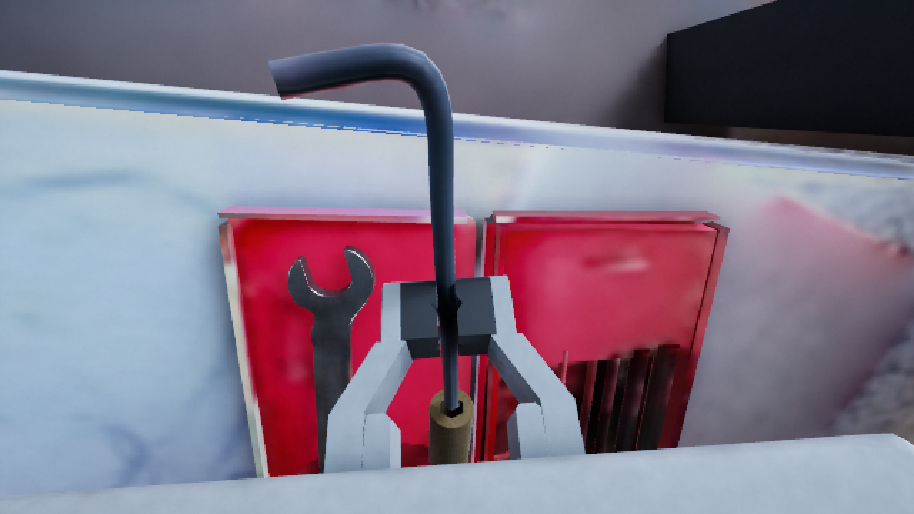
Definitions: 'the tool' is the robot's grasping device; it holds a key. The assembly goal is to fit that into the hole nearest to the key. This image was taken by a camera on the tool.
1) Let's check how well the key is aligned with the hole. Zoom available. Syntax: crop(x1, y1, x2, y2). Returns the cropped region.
crop(360, 310, 510, 460)
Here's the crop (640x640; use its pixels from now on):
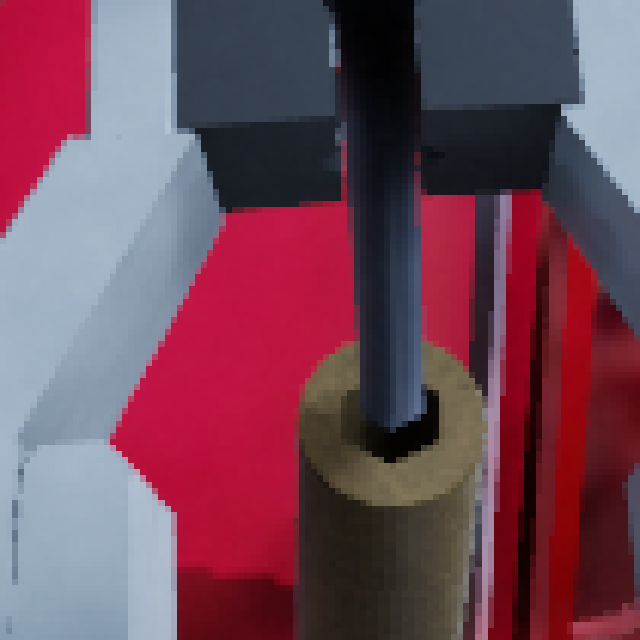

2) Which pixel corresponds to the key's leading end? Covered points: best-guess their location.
(391, 397)

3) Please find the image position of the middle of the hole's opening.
(391, 416)

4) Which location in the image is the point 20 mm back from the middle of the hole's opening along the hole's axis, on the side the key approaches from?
(399, 285)

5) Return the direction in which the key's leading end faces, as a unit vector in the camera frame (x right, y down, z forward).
[0.02, 0.75, 0.66]

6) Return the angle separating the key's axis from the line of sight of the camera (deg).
30

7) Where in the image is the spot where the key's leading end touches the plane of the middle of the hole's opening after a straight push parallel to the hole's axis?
(389, 435)

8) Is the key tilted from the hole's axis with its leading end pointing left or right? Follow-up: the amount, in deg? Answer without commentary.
3° right

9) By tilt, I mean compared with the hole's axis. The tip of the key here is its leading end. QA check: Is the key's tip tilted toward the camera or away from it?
The tip is tilted 2° away from the camera.

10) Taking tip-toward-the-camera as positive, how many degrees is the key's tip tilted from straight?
-2 degrees

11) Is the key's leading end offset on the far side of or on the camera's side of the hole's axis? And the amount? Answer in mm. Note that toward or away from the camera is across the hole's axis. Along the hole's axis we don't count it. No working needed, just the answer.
2 mm to the camera's side

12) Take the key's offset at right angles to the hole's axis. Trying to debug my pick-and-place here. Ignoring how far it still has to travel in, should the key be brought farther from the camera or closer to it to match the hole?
Farther

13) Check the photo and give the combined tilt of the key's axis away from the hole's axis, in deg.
4
